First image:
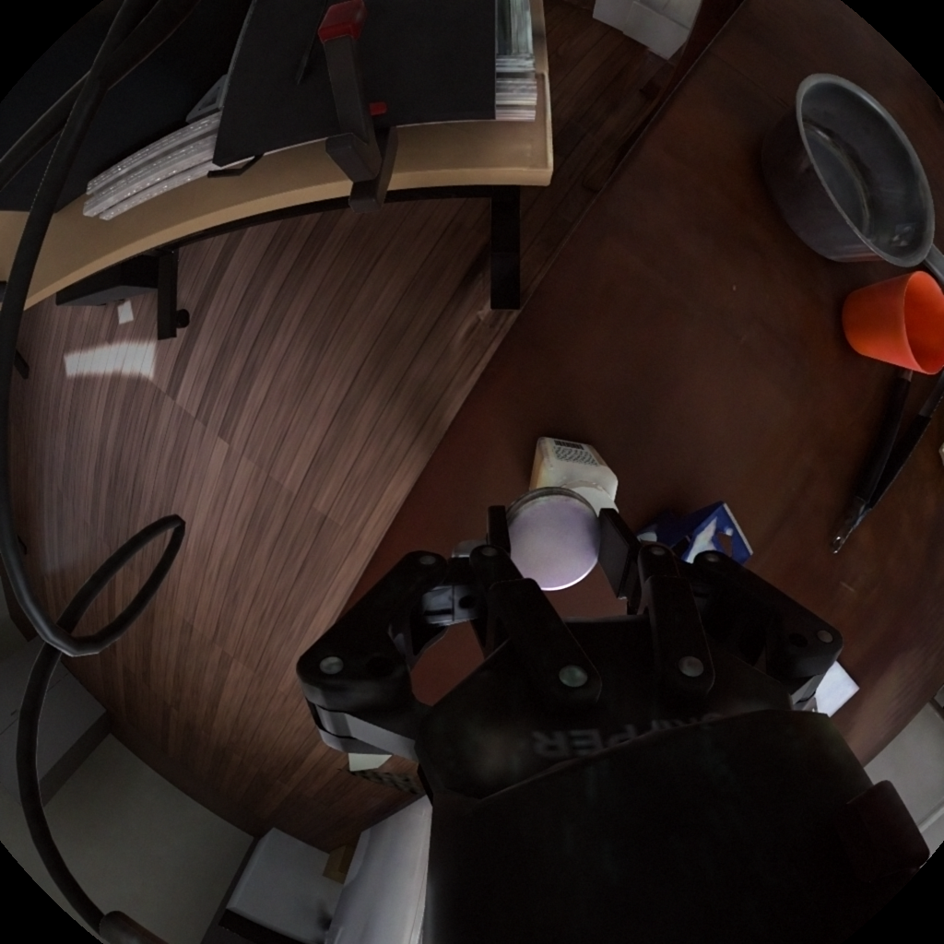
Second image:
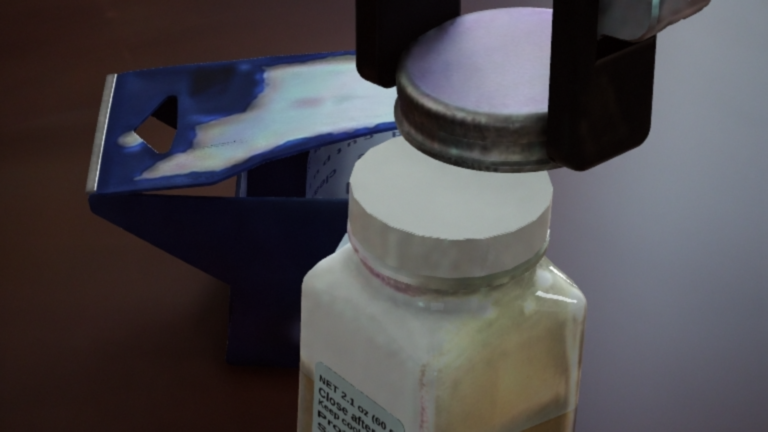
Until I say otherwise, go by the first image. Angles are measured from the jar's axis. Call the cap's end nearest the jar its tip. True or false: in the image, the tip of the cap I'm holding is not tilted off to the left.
False
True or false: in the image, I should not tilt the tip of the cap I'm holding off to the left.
True
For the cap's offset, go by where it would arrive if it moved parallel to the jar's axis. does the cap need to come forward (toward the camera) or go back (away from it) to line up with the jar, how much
back, 10.7 mm
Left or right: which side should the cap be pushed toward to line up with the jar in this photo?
right
